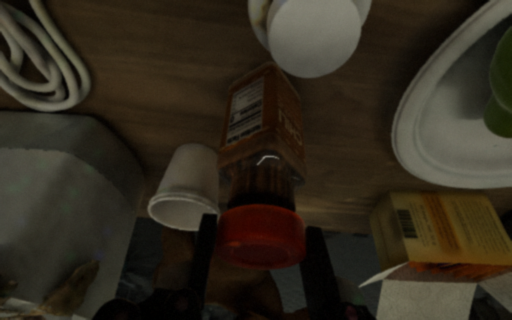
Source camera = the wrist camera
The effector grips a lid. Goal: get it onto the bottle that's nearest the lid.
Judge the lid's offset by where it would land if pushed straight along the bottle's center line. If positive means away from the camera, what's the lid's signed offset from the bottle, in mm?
-1.7 mm
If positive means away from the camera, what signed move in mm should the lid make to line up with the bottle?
+1.7 mm
